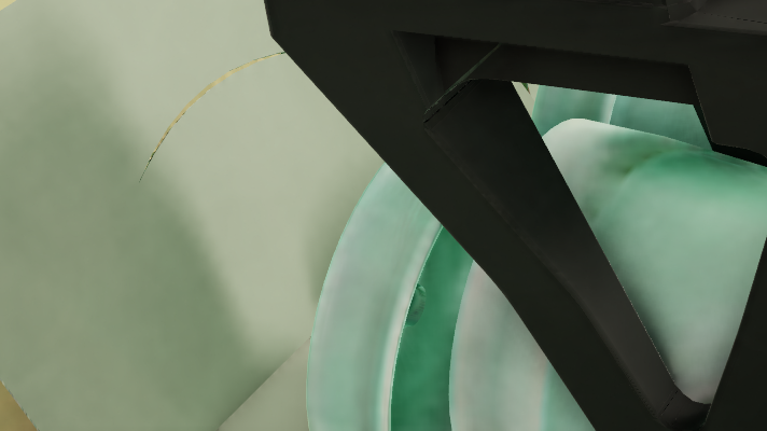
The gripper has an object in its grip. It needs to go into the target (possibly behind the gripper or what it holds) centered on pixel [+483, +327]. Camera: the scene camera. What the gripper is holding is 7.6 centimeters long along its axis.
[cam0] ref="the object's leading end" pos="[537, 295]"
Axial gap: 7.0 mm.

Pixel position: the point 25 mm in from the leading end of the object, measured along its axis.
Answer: [722, 353]
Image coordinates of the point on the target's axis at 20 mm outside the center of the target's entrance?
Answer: [624, 373]
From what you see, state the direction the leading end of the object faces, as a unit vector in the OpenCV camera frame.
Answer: [-0.83, -0.24, 0.50]
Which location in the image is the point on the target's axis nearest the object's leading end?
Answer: [531, 343]
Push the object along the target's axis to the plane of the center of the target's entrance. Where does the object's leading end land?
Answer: [488, 280]
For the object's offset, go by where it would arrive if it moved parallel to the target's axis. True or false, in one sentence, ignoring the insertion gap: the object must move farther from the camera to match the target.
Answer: True, it must move farther from the camera.
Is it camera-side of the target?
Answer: Yes.
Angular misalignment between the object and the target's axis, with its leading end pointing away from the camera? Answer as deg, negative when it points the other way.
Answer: -0.4
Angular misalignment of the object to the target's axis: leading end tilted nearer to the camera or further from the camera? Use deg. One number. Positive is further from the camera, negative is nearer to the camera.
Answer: -0.4
